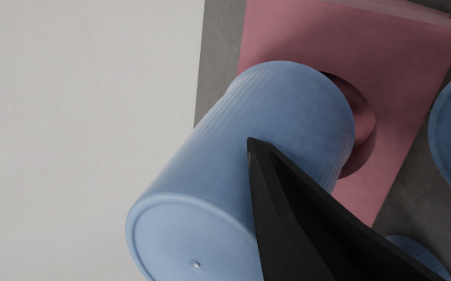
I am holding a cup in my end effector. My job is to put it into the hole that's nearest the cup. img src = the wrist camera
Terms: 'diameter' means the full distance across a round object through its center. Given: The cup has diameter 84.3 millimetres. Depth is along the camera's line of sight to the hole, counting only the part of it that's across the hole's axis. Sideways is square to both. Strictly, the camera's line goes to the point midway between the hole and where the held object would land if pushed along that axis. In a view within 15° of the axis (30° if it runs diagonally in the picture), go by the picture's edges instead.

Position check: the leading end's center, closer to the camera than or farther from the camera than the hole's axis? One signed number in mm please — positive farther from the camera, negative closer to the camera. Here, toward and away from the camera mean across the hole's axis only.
-7.9
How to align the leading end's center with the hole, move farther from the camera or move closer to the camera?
farther
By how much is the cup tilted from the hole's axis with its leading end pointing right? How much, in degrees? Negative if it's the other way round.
0
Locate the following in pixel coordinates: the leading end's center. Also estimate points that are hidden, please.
(283, 127)
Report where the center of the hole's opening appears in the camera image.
(310, 130)
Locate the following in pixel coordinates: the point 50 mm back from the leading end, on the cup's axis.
(256, 171)
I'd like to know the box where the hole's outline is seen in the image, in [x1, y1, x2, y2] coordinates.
[253, 70, 376, 181]
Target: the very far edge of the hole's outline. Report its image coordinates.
(286, 172)
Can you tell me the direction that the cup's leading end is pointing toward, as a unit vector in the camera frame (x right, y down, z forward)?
[0.35, -0.40, 0.85]
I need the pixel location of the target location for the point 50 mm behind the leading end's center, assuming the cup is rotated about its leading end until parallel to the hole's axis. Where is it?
(255, 171)
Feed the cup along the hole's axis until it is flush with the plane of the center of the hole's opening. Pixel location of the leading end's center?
(294, 110)
